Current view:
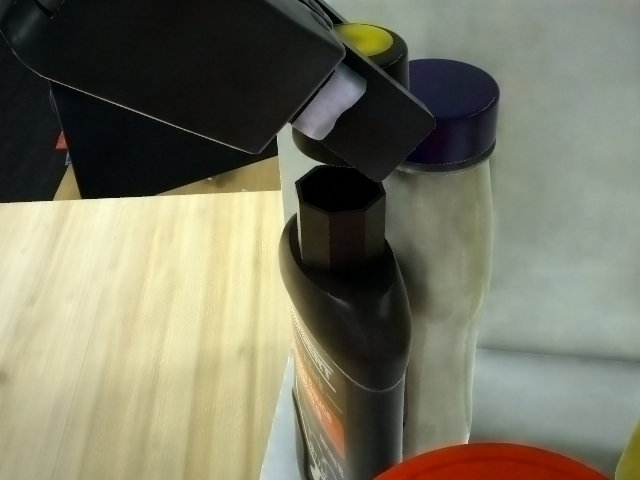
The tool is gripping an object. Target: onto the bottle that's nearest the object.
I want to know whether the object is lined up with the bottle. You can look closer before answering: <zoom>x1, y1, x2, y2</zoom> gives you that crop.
<zoom>240, 80, 450, 290</zoom>
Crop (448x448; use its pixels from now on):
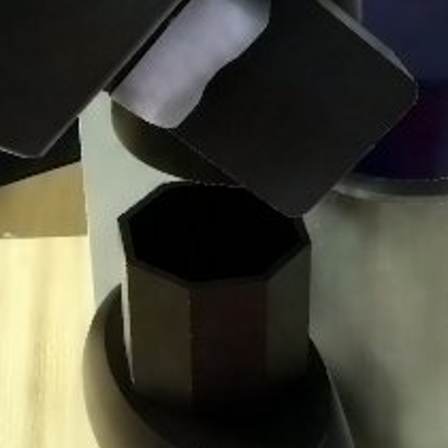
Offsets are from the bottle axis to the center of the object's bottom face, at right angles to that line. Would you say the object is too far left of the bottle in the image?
No
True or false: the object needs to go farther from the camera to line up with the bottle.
False
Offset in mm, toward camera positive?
-1.3 mm
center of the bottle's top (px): [212, 229]
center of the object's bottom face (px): [237, 117]
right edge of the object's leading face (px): [362, 116]
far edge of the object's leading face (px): [235, 54]
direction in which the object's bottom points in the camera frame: [0.02, 0.77, 0.63]
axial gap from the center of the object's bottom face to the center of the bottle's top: 16.6 mm
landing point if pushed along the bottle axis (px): [237, 223]
